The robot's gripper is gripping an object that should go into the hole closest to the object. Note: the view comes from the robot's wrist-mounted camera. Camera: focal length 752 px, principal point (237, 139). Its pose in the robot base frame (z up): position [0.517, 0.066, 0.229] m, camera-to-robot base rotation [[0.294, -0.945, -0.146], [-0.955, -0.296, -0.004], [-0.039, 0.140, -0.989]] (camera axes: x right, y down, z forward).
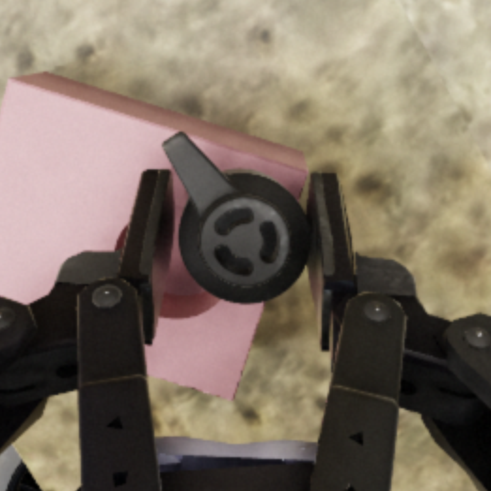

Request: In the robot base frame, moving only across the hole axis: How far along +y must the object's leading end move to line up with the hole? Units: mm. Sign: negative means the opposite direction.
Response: 14

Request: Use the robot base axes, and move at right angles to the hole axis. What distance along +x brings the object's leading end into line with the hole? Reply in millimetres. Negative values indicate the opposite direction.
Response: -16

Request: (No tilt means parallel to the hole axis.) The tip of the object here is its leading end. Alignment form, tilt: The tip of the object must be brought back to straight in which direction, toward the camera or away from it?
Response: The tip must be brought back 10° toward the camera.

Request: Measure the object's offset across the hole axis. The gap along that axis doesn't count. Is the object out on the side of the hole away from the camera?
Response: No

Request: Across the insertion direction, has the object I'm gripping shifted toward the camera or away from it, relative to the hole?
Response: It has shifted toward the camera.

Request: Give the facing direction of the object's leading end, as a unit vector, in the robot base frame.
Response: [-0.17, 0.03, -0.98]

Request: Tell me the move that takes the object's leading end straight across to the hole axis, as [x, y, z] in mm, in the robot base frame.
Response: [-15.9, 14.3, 0.0]

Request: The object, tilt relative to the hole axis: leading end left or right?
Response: Left

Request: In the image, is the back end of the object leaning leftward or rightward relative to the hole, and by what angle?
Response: Rightward, 2°

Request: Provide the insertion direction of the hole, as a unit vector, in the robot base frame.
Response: [0.00, 0.00, -1.00]
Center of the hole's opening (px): (173, 262)
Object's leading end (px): (241, 226)
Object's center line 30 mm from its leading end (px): (247, 239)
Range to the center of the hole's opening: 20.6 cm
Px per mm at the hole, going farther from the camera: 3.6
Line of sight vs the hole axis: 19°
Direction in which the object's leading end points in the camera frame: [-0.04, 0.02, 1.00]
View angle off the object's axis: 6°
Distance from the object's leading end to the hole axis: 21 mm
